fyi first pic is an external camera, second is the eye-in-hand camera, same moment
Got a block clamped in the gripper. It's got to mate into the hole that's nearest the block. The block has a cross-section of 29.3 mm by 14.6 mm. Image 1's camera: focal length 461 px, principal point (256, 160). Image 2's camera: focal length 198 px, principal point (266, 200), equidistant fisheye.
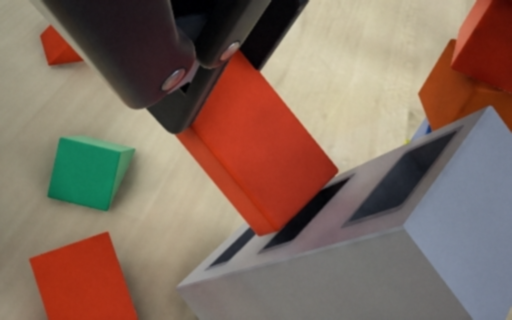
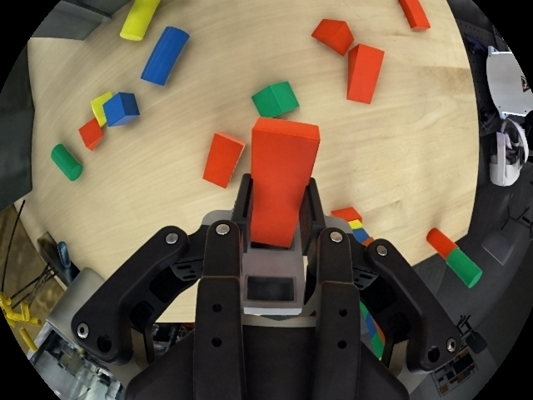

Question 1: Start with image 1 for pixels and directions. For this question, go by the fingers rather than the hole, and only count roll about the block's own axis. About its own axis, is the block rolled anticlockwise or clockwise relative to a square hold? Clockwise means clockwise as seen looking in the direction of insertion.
clockwise
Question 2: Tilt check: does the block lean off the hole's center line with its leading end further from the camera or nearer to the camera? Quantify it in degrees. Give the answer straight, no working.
nearer, 1 degree
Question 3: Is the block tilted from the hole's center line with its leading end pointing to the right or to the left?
right
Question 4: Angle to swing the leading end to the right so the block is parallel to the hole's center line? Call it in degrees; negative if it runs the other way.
-2
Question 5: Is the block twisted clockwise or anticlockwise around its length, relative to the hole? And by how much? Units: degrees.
clockwise, 8 degrees
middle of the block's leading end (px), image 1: (300, 204)
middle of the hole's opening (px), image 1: (307, 212)
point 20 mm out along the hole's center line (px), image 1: (267, 161)
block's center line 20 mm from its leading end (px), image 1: (258, 153)
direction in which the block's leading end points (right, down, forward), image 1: [0.63, 0.77, 0.04]
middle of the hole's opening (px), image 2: (271, 239)
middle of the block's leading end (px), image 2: (271, 236)
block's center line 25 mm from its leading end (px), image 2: (274, 216)
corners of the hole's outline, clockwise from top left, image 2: (251, 228), (291, 231), (292, 249), (249, 247)
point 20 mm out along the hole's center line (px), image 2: (274, 224)
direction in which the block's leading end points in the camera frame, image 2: [-0.06, 0.68, 0.73]
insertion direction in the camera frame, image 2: [-0.08, 0.66, 0.75]
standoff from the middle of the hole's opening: 3 mm
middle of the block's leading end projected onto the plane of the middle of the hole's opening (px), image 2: (271, 239)
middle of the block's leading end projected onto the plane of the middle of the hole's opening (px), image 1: (306, 213)
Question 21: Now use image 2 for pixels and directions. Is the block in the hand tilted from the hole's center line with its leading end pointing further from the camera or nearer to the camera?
nearer
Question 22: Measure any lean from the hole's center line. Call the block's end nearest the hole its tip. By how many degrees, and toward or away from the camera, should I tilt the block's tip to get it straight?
2 degrees, away from the camera.
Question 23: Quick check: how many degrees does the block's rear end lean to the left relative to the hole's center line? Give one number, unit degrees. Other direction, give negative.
1
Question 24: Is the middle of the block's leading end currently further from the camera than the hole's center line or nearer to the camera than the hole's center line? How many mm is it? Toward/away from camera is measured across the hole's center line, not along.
0 mm
